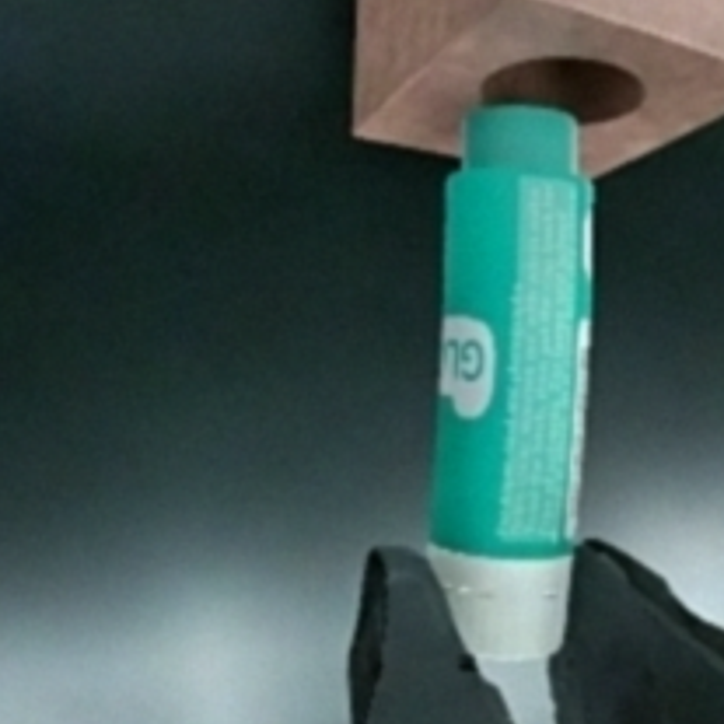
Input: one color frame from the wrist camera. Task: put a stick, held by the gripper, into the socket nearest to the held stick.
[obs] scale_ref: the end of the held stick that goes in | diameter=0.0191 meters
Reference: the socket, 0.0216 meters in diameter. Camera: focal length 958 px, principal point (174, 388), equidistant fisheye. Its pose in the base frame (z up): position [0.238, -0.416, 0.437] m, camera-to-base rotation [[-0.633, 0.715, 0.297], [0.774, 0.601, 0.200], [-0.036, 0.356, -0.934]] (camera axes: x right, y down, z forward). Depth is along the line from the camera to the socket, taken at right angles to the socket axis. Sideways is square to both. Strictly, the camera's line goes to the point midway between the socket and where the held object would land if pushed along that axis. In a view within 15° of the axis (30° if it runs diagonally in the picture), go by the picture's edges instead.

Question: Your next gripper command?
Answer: Swing the stick's rear end 7.6 degrees to the near side, pivoting on its leading end. Shift the stick 0.0058 m right and 0.0051 m to the near side. Then guide it straight in.

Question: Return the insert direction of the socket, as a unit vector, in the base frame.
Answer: [-0.74, -0.51, -0.44]

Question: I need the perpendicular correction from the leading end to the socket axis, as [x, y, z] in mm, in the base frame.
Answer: [-4.5, 1.2, 6.2]

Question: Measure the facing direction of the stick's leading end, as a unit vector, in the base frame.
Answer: [-0.76, -0.57, -0.32]
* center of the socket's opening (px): (563, 93)
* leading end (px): (519, 121)
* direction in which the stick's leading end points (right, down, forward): [0.05, -1.00, -0.04]
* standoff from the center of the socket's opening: 0.0018 m
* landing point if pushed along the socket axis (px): (519, 108)
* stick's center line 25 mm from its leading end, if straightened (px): (517, 307)
